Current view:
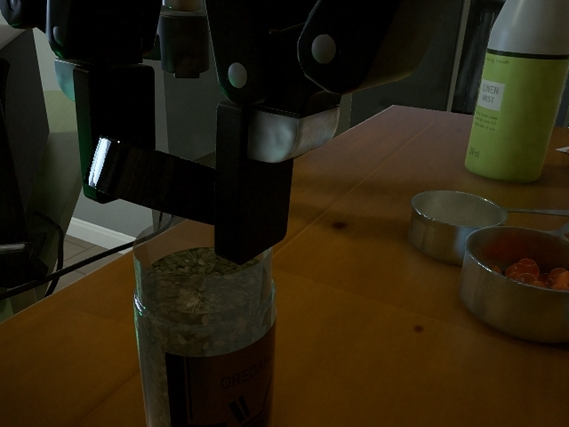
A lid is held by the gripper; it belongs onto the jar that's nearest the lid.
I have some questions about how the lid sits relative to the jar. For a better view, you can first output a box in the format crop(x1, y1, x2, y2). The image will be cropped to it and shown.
crop(20, 110, 320, 410)
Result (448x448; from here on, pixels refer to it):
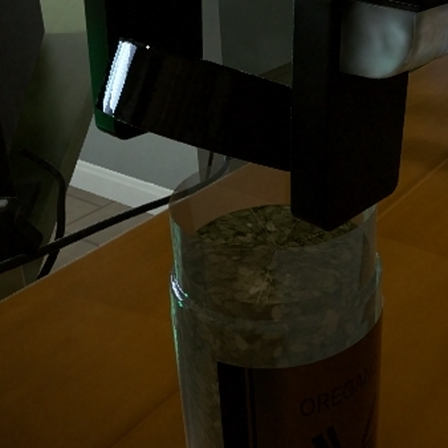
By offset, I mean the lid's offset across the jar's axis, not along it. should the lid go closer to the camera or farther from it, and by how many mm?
farther from the camera, 2.9 mm
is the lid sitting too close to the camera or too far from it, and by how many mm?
too close to the camera, 2.9 mm
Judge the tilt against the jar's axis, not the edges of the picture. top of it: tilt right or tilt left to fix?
left
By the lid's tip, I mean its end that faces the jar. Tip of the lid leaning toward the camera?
Yes
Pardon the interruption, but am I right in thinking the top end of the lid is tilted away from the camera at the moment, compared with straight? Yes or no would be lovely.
Yes
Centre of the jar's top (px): (277, 248)
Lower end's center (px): (226, 142)
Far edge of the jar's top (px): (272, 204)
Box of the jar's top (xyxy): [180, 203, 370, 304]
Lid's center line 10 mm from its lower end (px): (242, 89)
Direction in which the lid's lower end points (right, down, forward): [-0.29, 0.96, 0.03]
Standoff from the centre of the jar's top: 24.4 mm
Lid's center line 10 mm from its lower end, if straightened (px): (222, 89)
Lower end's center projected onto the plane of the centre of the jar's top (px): (234, 259)
